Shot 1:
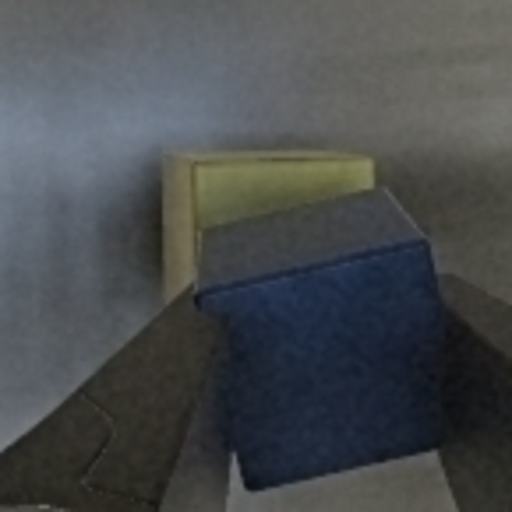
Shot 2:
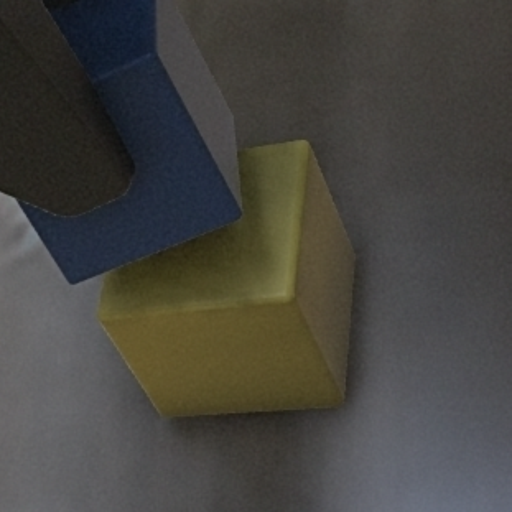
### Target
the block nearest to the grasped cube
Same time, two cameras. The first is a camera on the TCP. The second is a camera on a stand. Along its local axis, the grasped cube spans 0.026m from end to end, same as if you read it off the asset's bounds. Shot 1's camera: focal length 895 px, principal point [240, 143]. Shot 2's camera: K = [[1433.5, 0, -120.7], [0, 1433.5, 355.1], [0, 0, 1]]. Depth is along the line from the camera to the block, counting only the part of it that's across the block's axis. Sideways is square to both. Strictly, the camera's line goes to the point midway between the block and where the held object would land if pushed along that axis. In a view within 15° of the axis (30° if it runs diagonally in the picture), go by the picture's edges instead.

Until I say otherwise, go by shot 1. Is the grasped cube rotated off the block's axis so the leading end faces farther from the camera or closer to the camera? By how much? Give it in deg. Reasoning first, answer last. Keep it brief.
Leading end at [311, 289]
20 mm back along its center line: [328, 348]
If it were straight, that would be at [368, 323]
The difference has a component of 19.7 px closer to the camera
At about 8.17 px/mm, that's 19.7 / 8.17 = 2.4 mm
Its back end leans asin(2.4 / 20) = 7° that way, so its leading end points farther from the camera
So: 7 degrees farther
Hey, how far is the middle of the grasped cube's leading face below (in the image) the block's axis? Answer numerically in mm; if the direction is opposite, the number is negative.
2.8
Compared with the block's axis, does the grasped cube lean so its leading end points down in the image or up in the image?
up
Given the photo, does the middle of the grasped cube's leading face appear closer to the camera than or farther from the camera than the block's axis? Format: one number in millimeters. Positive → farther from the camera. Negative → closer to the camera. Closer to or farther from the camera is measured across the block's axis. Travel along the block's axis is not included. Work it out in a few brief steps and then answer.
Shot 1: leading end at [311, 289], block at [287, 253]
Shot 2: leading end at [154, 200], block at [201, 226]
Let g be the gap along the axis, d the offset away from shot 1's camera, and s the offset downward in shot 1
s ≈ 2.8 mm
In shot 1 it looks 5.1 mm out along the axis: 0.33 g + 0.94 d - 0.03 s = 5.1
In shot 2 it looks 5.9 mm out along the axis: 0.68 g - 0.39 d + 0.62 s = 5.9
Solving: g = 7.7 mm, d = 2.8 mm
So: 2.8
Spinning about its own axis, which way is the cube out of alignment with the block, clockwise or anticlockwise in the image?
It's out anticlockwise.
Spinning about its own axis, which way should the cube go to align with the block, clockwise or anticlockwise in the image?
It should go clockwise.
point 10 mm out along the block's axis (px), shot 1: [309, 264]
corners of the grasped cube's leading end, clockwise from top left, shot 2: [76, 184], [234, 116], [245, 220], [69, 289]
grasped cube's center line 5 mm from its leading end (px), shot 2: [138, 172]
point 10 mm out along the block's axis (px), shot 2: [177, 180]
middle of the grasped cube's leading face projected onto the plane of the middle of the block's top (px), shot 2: [173, 235]
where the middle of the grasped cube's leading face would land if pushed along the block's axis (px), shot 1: [294, 279]
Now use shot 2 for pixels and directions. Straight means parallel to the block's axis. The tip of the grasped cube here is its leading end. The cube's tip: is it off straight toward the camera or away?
Toward, by 15°.
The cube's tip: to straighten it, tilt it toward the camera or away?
Away, by 15°.
